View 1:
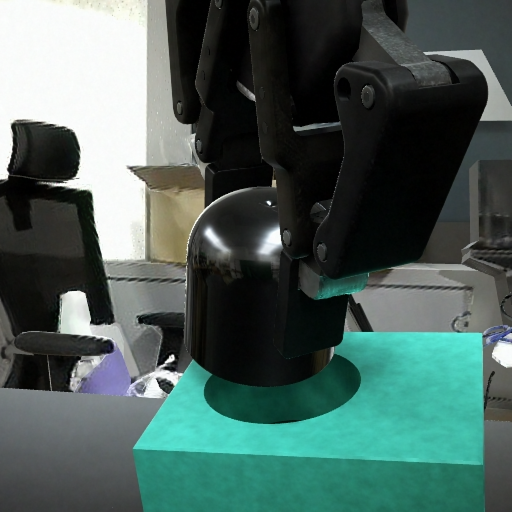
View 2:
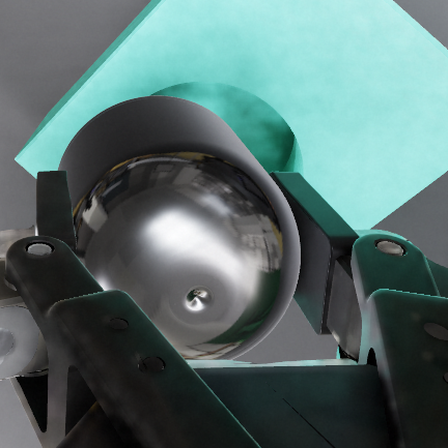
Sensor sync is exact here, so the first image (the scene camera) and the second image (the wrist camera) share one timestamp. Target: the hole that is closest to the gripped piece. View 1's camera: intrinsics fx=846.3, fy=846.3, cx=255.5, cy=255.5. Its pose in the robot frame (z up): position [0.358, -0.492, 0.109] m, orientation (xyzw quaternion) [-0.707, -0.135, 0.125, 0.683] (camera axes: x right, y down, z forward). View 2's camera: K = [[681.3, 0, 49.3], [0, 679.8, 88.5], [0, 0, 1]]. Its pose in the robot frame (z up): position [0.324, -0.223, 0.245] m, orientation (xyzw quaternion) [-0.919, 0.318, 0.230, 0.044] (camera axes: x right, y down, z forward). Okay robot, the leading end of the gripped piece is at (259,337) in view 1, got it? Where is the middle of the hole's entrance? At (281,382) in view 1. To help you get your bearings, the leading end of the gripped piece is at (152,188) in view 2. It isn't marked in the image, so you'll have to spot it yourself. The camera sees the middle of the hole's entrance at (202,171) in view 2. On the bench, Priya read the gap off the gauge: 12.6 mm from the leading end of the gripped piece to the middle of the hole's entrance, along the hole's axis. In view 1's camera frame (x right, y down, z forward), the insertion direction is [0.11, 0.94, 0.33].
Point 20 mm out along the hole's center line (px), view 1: (276,329)
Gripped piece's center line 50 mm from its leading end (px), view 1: (269,211)
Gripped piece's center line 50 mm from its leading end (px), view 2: (194,291)
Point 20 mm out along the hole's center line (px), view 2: (199,204)
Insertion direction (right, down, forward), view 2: [0.25, -0.31, 0.92]
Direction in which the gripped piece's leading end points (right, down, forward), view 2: [-0.02, -0.27, 0.96]
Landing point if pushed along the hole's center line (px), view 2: (157,169)
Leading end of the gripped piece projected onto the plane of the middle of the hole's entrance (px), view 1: (263,369)

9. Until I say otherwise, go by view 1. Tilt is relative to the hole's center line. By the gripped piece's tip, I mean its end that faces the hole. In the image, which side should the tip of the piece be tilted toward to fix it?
Right

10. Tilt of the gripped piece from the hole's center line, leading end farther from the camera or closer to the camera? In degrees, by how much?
Farther, 13 degrees

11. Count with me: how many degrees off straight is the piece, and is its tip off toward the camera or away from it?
13 degrees, away from the camera.

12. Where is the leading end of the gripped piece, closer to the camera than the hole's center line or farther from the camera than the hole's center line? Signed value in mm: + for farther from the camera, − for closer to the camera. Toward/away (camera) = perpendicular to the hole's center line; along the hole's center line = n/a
11.3

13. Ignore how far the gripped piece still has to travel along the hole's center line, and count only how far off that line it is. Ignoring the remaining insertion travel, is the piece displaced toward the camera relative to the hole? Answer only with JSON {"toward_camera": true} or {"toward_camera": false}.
{"toward_camera": false}

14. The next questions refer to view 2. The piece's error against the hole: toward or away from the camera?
Away
